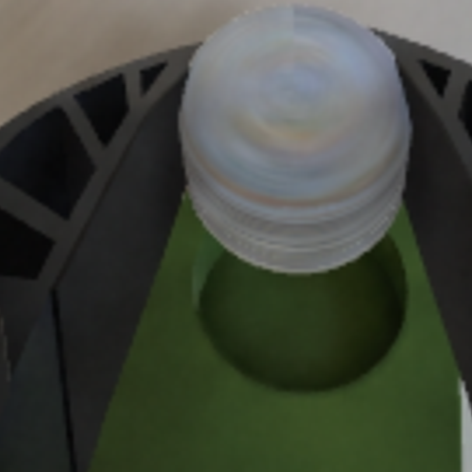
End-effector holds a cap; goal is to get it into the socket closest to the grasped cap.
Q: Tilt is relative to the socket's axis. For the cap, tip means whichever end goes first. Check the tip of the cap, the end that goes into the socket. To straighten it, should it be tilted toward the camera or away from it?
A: Toward the camera

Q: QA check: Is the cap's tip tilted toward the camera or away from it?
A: The tip is tilted 17.4° away from the camera.
